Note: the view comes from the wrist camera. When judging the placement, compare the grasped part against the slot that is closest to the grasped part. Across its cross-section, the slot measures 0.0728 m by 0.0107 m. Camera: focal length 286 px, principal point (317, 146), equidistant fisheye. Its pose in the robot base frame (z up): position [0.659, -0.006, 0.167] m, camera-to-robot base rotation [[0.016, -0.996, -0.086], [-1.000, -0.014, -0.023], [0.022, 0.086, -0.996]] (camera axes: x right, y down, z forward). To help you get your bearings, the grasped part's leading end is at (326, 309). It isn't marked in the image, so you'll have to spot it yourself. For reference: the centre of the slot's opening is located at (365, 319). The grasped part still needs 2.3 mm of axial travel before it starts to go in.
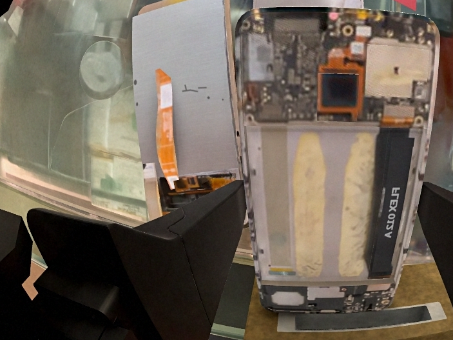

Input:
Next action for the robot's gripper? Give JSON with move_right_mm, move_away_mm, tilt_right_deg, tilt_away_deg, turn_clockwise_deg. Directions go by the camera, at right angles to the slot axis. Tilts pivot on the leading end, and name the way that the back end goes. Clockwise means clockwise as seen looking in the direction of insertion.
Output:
{"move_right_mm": 20.9, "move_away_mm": -2.4, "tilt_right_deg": 0, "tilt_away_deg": 0, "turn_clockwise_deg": -1}
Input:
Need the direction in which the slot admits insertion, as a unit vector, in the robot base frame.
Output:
[-0.97, 0.00, -0.26]
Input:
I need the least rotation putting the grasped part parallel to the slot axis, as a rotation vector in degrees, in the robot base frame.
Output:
[0, 0, 0]
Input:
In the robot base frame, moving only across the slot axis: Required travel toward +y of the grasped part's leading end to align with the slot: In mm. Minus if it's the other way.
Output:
-20.0
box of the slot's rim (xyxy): [294, 305, 432, 330]
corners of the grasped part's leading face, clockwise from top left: (269, 303), (382, 302), (384, 310), (268, 312)
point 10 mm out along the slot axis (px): (367, 308)
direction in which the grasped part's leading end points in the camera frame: [-0.02, 0.94, 0.34]
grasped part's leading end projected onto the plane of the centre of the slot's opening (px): (326, 311)
